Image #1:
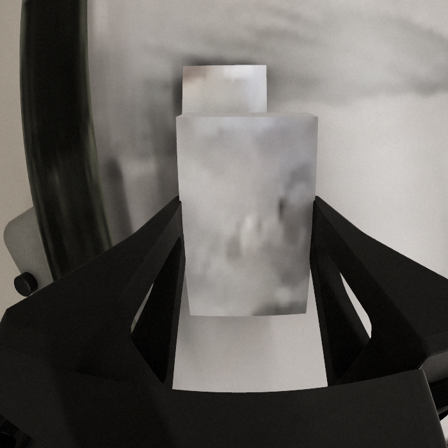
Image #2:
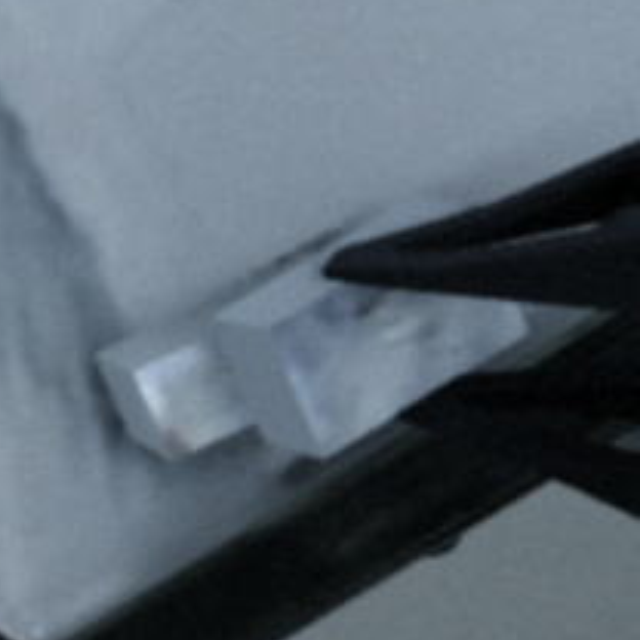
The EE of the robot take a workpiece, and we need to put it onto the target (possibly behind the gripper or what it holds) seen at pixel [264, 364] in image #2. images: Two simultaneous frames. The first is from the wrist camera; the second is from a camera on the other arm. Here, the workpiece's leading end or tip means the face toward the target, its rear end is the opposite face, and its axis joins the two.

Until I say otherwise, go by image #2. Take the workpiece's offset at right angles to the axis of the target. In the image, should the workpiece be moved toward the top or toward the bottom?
Bottom

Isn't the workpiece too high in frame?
Yes

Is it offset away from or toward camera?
Away

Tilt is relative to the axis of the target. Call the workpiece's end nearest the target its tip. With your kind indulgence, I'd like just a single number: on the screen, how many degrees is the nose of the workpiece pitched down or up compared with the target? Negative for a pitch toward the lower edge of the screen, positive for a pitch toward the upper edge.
-7°

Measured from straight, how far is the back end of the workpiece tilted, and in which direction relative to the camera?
6°, away from the camera

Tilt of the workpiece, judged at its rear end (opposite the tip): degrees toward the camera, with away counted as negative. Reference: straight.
-6°

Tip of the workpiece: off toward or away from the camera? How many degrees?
Toward, 6°
